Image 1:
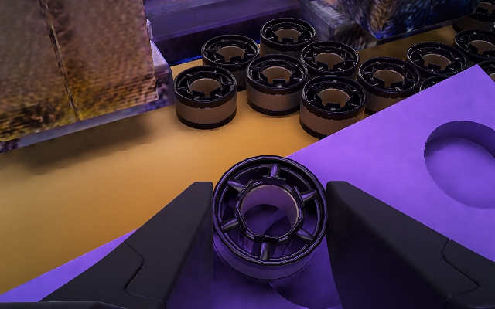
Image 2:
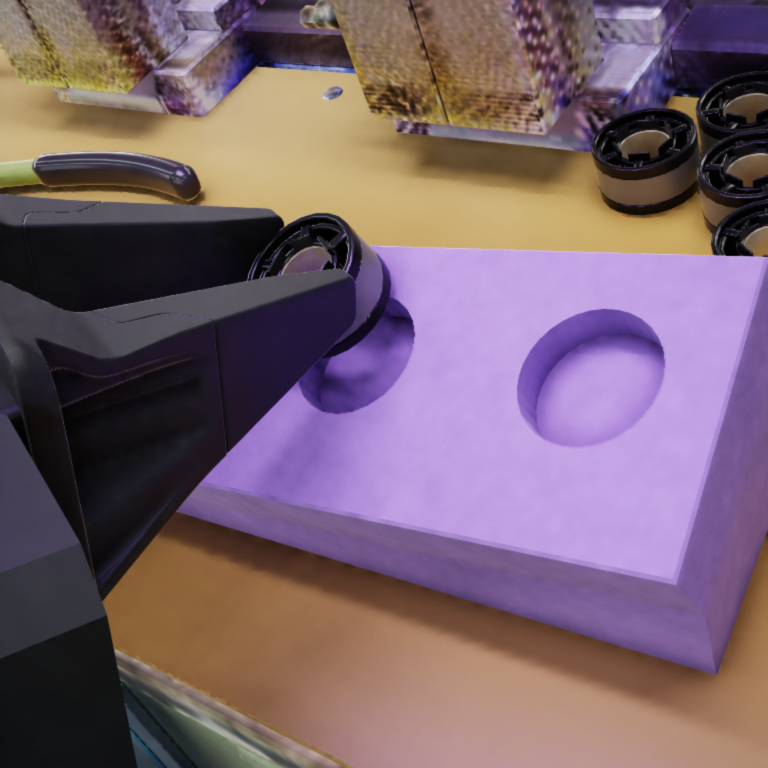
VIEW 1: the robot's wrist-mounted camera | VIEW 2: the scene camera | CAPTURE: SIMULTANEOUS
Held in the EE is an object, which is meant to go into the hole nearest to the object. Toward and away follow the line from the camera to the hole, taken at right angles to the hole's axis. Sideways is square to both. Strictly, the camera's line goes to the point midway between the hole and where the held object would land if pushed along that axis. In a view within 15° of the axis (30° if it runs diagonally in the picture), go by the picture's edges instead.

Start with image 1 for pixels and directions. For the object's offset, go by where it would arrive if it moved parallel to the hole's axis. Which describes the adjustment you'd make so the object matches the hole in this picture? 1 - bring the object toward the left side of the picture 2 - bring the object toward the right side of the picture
2

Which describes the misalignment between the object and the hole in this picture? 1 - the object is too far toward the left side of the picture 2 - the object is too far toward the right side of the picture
1

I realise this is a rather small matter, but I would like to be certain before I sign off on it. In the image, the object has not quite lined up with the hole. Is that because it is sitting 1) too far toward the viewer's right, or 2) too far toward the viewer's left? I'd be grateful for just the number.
2
